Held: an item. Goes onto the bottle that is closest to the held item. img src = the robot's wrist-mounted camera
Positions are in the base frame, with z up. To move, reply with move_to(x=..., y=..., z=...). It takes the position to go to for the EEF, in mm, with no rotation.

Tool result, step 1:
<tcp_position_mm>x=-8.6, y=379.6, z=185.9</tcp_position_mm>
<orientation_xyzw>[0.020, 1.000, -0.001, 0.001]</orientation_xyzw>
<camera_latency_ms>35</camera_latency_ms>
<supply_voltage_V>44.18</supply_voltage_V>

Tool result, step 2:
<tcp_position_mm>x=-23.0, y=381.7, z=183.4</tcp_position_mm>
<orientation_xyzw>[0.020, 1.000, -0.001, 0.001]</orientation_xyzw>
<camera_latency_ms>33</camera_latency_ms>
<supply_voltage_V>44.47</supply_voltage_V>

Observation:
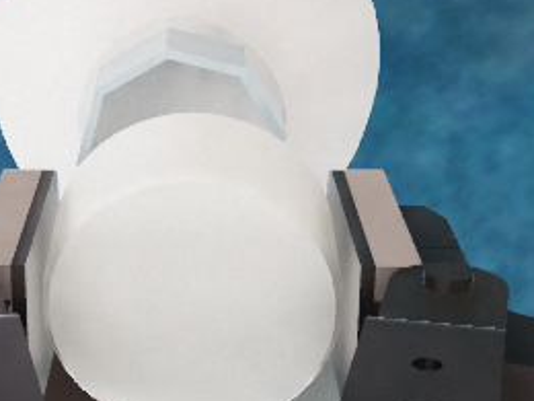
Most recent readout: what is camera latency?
33 ms
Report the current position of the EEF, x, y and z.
x=-23.0, y=381.7, z=183.4
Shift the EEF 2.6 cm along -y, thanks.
move_to(x=-23.0, y=355.7, z=183.4)
